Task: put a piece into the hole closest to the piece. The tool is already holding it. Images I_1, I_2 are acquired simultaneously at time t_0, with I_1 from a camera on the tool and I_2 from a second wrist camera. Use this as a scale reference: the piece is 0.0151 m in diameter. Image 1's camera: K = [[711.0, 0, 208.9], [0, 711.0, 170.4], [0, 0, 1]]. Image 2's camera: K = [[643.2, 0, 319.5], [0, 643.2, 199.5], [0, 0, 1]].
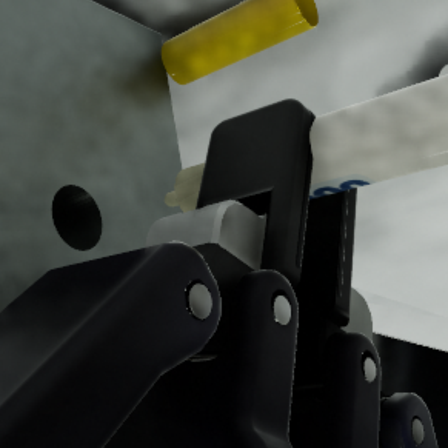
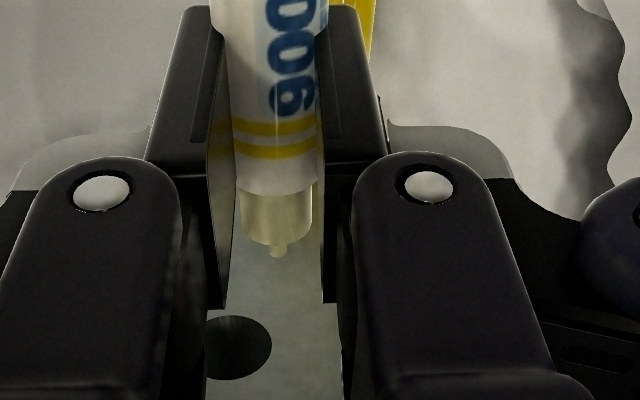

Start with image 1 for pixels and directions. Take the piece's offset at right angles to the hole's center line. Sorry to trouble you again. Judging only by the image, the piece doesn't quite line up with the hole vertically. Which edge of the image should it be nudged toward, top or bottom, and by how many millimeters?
Top, 3.6 mm
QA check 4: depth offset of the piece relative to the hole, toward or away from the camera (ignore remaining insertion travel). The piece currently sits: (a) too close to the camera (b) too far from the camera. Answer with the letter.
b
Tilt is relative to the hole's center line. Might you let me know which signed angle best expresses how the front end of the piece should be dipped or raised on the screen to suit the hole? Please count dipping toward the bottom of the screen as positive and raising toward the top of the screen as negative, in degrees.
+3°
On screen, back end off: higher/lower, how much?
Lower, 3°
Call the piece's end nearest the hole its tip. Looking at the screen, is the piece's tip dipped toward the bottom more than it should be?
No
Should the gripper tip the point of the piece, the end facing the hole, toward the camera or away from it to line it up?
Toward the camera
